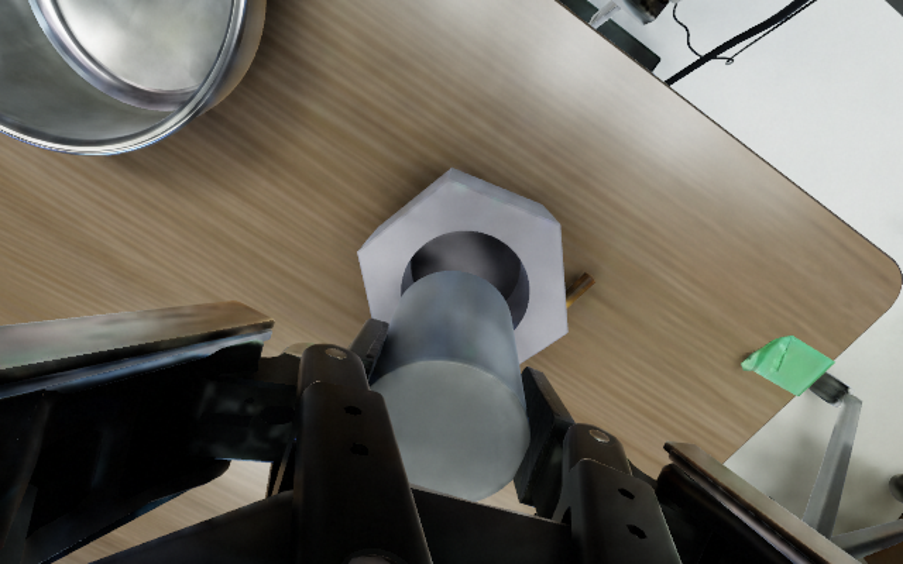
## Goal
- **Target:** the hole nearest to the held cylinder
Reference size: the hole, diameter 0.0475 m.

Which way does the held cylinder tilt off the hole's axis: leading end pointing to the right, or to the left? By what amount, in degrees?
1° right
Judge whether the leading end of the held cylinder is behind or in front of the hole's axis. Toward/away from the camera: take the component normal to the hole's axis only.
Behind
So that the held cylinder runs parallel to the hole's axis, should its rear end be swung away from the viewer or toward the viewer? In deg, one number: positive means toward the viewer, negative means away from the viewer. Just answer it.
1
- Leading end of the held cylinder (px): [452, 325]
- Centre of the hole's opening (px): [465, 293]
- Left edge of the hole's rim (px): [400, 290]
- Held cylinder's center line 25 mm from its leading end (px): [448, 360]
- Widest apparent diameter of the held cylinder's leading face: 118 px
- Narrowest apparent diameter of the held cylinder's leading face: 105 px
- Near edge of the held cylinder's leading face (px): [454, 270]
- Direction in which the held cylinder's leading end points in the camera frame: [0.05, -0.35, 0.93]
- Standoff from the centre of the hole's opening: 4.2 mm
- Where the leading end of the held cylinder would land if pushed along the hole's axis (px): [453, 321]
